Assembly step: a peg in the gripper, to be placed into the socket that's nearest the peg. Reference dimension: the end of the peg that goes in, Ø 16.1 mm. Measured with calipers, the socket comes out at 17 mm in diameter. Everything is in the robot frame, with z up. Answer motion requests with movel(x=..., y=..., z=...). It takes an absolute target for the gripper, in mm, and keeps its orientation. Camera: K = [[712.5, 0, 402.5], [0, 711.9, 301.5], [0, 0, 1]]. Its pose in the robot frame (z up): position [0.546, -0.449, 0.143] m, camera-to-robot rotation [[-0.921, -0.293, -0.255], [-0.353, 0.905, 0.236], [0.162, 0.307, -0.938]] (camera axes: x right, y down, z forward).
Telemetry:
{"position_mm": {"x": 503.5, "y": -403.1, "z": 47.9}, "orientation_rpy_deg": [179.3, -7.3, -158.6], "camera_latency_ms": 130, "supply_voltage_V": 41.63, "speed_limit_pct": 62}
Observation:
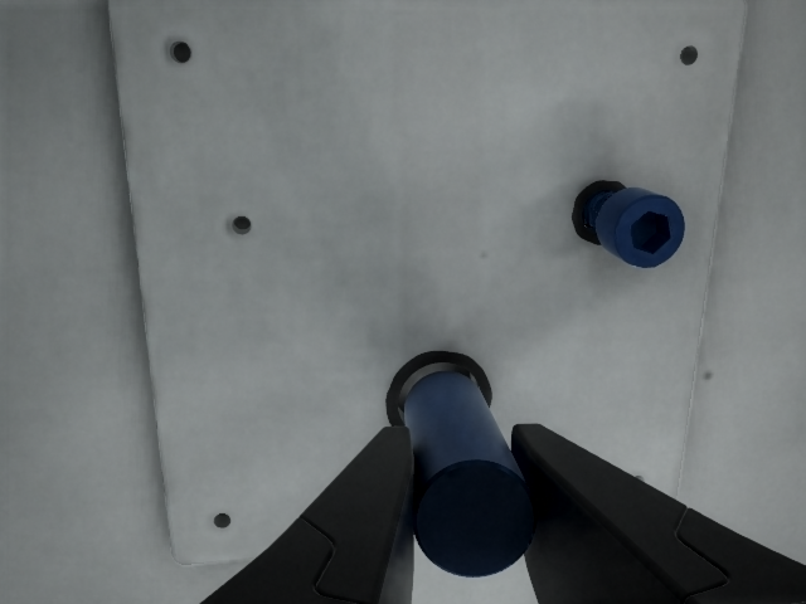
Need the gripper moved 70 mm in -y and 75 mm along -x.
movel(x=428.5, y=-473.1, z=47.9)
